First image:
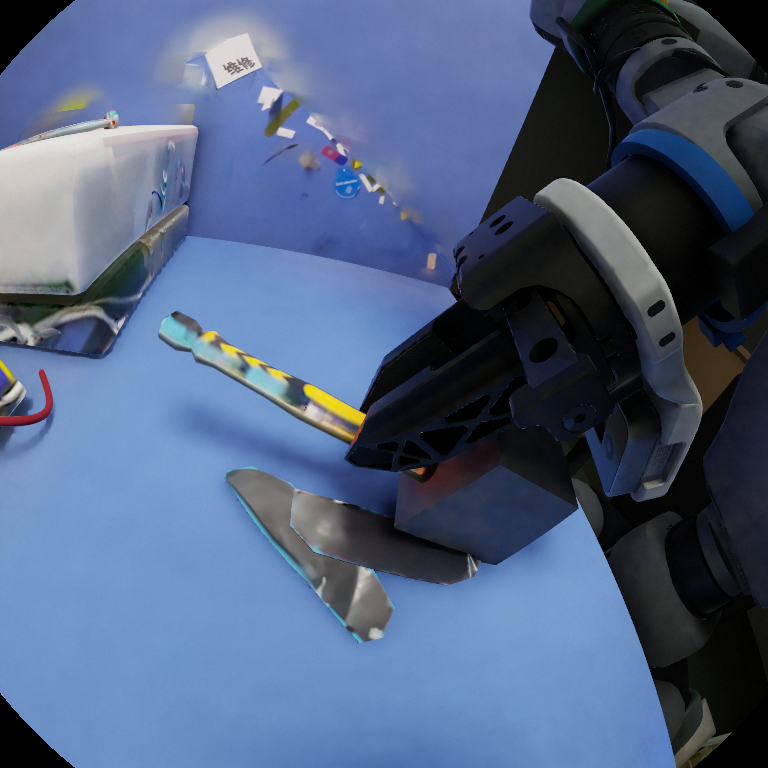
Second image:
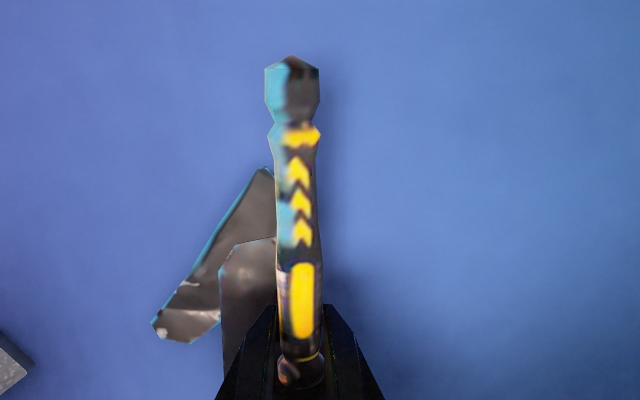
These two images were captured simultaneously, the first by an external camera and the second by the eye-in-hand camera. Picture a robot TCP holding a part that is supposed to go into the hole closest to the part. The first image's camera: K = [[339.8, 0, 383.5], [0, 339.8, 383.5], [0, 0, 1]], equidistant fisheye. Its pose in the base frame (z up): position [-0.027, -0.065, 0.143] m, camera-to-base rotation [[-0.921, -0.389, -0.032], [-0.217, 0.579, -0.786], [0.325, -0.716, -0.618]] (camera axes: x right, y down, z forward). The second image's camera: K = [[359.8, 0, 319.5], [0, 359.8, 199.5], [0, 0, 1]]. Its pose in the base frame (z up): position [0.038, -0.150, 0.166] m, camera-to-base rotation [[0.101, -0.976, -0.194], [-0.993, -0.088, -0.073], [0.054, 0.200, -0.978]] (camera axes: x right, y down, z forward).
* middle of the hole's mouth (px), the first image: (427, 459)
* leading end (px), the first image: (421, 461)
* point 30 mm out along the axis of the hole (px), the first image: (367, 428)
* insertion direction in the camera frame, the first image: [0.82, 0.49, 0.29]
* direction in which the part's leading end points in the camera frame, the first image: [0.84, 0.48, 0.26]
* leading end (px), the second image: (301, 374)
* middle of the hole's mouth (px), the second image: (301, 382)
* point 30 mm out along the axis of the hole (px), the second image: (298, 327)
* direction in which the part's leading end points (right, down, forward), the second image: [0.00, 0.91, 0.42]
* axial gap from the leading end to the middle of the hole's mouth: 1.2 mm
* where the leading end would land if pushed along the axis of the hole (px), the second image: (301, 376)
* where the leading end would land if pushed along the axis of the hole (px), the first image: (423, 462)

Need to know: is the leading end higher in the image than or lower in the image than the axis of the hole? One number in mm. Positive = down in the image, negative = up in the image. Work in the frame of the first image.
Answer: 2.0

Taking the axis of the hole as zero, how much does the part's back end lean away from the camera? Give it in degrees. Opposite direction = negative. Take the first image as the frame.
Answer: 2

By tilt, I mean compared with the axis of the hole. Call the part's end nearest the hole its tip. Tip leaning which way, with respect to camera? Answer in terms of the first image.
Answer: Toward the camera.

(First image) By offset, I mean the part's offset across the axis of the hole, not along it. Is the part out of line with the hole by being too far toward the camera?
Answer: No

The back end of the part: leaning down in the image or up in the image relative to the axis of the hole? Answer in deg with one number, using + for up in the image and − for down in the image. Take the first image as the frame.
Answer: -1
